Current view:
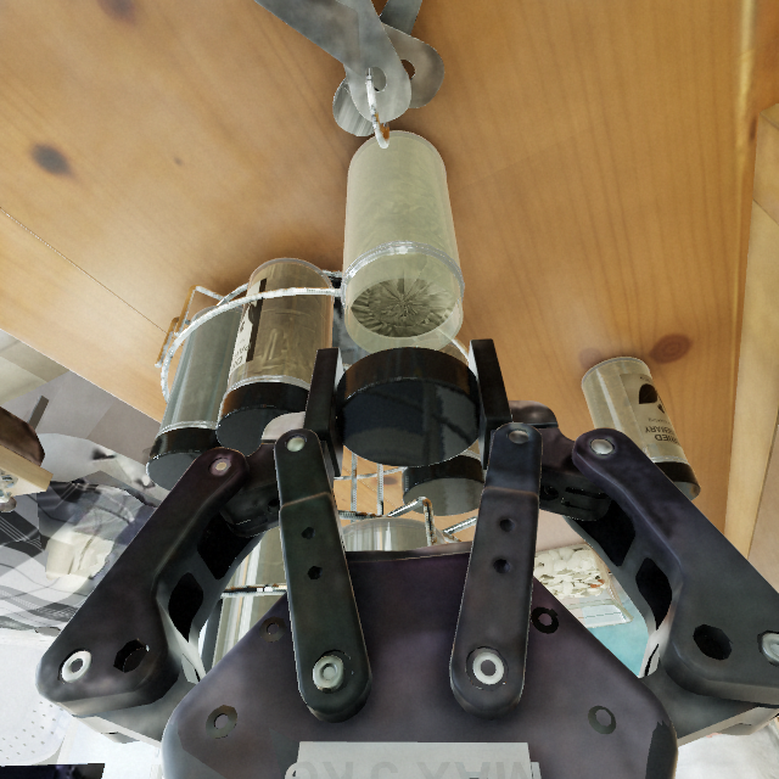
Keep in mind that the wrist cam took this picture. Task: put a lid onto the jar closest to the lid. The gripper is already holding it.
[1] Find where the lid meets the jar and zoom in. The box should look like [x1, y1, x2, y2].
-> [280, 210, 510, 440]
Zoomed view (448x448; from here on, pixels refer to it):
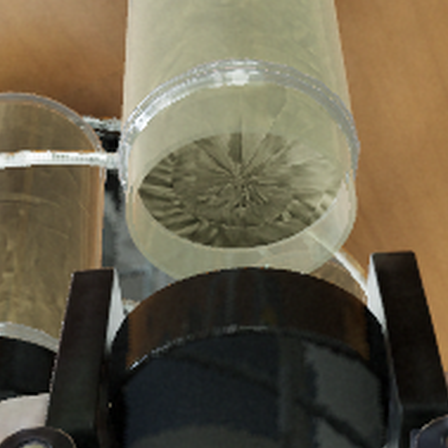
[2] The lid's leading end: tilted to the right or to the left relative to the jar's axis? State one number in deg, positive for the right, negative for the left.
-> 1
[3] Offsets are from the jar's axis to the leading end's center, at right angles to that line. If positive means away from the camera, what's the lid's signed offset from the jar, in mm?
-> +6 mm
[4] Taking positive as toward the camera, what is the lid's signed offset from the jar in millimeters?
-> -6 mm
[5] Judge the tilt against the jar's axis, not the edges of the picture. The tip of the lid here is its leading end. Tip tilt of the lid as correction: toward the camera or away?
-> As correction, the tip should be tilted 4° toward the camera.
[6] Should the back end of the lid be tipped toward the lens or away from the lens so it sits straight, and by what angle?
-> Away from the lens, 4°
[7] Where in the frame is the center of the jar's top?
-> (241, 216)
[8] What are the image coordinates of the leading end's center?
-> (249, 365)
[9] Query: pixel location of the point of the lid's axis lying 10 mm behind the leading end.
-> (250, 415)
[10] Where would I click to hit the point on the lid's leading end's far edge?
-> (253, 445)
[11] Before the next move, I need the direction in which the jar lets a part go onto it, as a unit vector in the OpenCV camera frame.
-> [-0.02, -0.80, 0.60]
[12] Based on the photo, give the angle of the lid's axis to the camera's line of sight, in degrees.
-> 51°
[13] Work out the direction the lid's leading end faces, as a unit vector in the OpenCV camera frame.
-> [0.00, -0.76, 0.65]
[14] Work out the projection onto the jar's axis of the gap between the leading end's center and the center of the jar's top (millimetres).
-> 28 mm
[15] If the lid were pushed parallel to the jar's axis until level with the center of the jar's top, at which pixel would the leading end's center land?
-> (242, 239)
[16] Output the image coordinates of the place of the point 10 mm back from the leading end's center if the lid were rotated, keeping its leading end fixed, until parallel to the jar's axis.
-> (251, 417)
